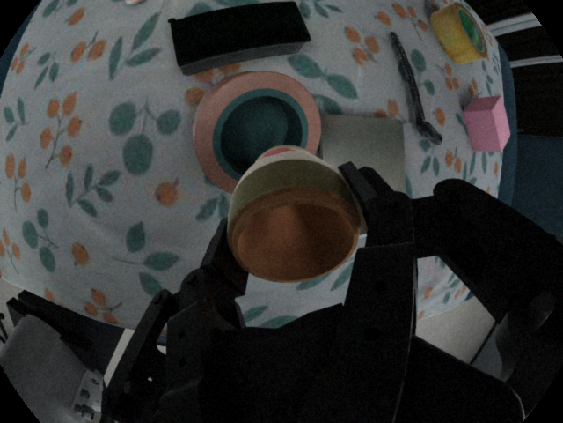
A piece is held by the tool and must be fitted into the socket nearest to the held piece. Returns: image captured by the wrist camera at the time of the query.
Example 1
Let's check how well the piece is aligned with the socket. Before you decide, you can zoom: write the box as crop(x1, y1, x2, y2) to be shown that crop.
crop(150, 20, 420, 290)
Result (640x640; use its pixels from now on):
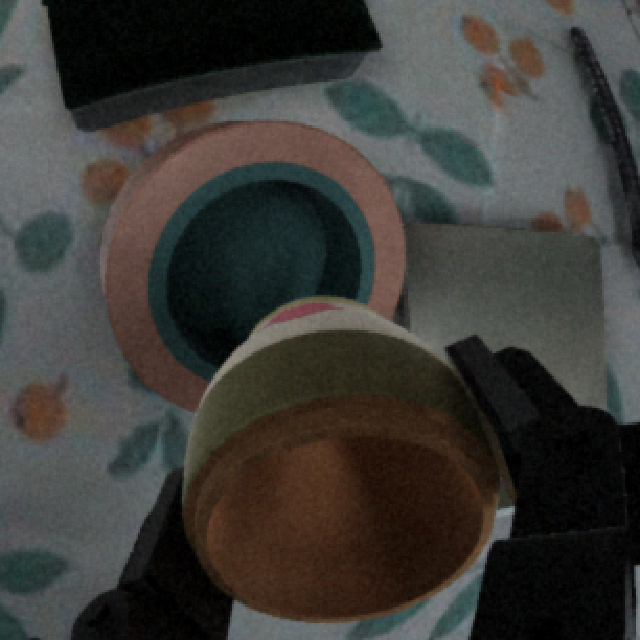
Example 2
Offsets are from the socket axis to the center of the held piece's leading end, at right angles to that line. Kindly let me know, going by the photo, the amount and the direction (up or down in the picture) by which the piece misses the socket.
Down, 14 mm
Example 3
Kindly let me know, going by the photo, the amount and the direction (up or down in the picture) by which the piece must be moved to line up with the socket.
Up, 14 mm
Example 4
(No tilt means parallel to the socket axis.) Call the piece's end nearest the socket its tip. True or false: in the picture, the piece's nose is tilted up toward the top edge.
True
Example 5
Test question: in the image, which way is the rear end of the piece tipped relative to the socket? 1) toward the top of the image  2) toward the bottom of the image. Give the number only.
2
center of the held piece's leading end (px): [321, 368]
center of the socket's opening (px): [269, 281]
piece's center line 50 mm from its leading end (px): [344, 520]
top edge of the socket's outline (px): [266, 180]
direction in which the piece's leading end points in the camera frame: [-0.07, -0.65, 0.75]
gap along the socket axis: 0.030 m
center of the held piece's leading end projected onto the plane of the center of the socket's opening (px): [279, 326]
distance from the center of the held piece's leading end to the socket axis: 0.014 m
